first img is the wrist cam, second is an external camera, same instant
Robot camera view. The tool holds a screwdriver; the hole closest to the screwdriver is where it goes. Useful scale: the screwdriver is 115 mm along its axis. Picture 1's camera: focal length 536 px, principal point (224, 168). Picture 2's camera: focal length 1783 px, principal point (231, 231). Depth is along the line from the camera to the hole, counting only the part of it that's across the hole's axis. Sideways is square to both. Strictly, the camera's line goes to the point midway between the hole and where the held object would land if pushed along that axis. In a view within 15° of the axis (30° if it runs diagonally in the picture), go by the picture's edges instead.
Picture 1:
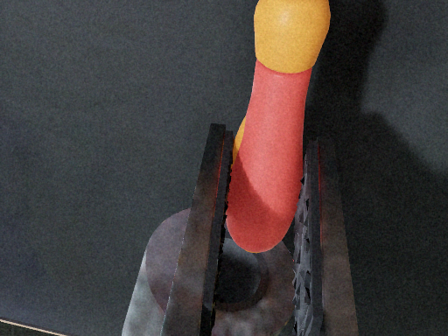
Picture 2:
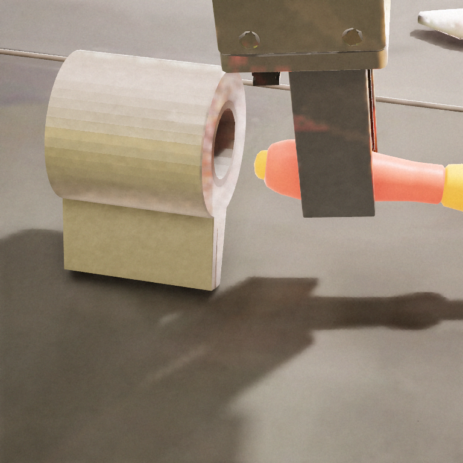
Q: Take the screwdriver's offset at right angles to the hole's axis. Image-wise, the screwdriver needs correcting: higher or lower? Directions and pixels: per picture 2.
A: Higher
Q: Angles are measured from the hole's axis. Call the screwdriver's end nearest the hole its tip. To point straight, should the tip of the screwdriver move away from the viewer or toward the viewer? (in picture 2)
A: away
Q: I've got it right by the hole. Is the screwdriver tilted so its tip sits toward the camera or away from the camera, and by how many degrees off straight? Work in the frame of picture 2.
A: Tip toward the camera, 14°
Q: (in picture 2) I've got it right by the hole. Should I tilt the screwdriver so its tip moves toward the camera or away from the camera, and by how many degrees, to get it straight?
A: Tip away from the camera, 14°
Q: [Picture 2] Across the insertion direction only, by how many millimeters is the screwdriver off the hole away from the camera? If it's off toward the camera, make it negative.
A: -3 mm
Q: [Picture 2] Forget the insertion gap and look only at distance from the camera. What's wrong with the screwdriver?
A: Too close to the camera.
